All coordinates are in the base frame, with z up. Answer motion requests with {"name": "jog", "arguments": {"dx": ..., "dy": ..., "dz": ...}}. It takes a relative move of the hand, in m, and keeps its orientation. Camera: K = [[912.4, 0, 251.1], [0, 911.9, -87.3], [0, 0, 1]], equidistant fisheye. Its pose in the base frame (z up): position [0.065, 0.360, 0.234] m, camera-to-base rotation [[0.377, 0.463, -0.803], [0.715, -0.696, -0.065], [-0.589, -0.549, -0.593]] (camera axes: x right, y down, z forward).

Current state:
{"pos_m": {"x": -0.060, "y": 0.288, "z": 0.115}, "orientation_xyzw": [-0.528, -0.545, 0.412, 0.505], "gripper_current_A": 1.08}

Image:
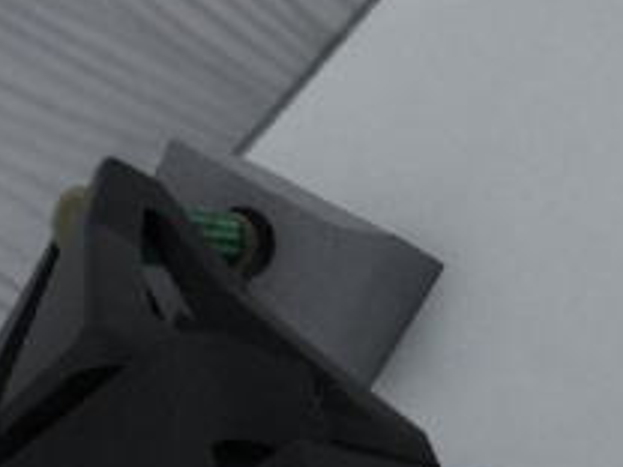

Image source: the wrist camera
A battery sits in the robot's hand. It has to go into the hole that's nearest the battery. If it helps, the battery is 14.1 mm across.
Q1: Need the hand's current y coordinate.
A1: 0.288 m
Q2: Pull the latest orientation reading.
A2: [-0.528, -0.545, 0.412, 0.505]
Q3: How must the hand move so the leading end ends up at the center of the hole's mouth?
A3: {"name": "jog", "arguments": {"dx": -0.001, "dy": 0.000, "dz": -0.003}}
